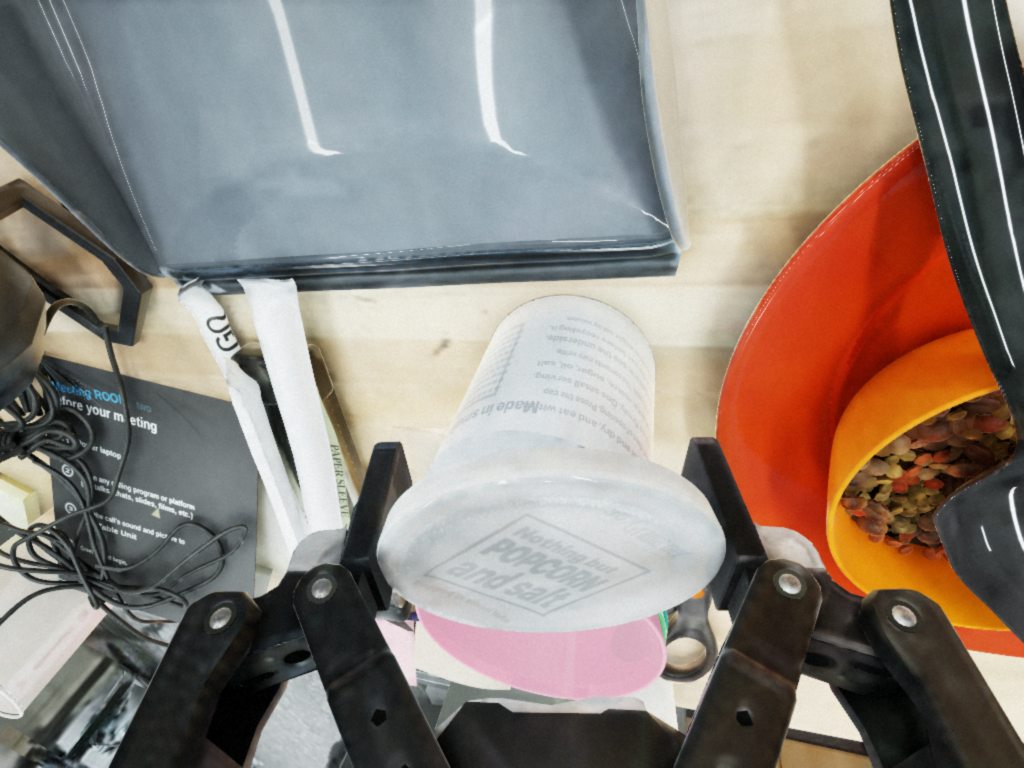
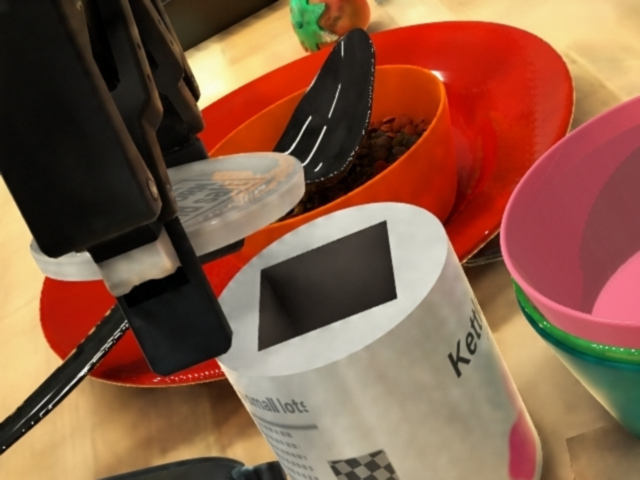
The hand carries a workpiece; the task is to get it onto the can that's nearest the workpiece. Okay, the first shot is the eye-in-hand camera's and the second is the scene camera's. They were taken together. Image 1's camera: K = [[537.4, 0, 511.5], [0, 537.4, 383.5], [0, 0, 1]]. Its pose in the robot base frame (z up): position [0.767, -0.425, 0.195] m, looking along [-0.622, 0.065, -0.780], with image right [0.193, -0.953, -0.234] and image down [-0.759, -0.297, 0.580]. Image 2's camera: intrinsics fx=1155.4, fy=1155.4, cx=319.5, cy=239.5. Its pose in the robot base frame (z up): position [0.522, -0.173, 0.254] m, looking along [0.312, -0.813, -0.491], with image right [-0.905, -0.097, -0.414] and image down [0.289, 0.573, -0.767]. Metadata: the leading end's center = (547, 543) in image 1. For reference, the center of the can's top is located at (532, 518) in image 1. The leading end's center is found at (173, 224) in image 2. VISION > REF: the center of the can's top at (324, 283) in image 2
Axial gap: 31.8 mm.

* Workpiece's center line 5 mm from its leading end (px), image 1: (548, 563)
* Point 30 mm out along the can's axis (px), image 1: (510, 602)
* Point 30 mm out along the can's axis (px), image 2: (278, 200)
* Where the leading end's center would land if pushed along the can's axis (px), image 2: (224, 307)
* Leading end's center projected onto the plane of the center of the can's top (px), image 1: (567, 452)
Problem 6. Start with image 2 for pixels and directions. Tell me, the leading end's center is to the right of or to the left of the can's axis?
Left
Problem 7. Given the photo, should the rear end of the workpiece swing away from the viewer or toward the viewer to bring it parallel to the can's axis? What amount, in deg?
11° toward
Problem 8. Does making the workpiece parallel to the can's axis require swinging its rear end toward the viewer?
Yes
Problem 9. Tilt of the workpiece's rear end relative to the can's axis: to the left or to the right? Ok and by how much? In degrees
13° right
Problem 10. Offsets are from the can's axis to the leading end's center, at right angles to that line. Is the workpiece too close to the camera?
No.
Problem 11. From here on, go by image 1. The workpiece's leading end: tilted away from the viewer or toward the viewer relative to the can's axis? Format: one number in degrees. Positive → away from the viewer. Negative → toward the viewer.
-9
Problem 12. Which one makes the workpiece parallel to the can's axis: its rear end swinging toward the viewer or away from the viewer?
Toward
